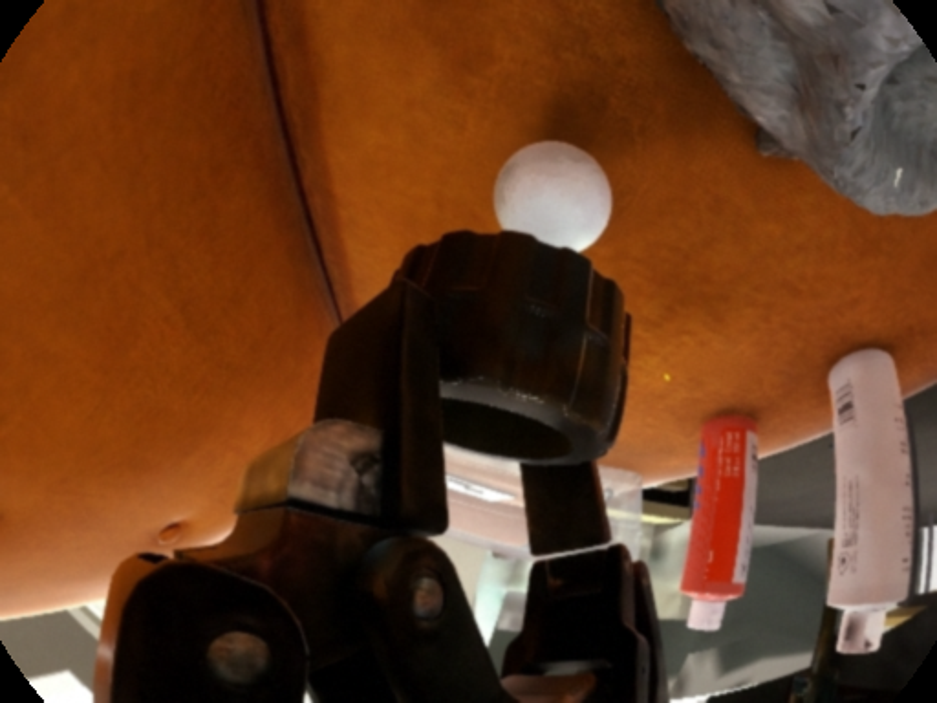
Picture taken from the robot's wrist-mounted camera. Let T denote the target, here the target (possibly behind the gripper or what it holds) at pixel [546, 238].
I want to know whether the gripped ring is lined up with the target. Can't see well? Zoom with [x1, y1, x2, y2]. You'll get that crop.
[320, 180, 720, 580]
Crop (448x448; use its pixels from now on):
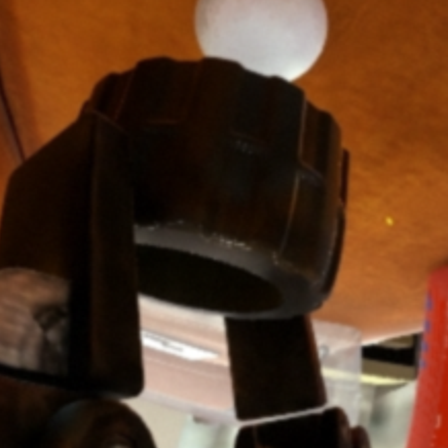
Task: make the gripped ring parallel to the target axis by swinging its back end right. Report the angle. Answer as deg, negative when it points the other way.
0
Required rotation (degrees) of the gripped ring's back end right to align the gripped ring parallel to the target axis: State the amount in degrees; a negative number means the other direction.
0
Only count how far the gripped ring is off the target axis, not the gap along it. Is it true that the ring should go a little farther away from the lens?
No
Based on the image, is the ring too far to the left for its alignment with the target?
Yes
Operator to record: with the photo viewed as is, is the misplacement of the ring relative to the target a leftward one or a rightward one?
Leftward
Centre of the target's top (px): [253, 66]
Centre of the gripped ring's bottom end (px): [212, 151]
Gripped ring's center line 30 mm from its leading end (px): [182, 276]
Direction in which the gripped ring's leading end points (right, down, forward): [0.24, -0.87, 0.44]
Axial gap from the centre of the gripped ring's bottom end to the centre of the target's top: 25.4 mm
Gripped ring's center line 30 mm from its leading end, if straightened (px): [182, 276]
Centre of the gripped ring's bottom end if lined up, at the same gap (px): [239, 146]
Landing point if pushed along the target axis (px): [230, 73]
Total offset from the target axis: 7.0 mm
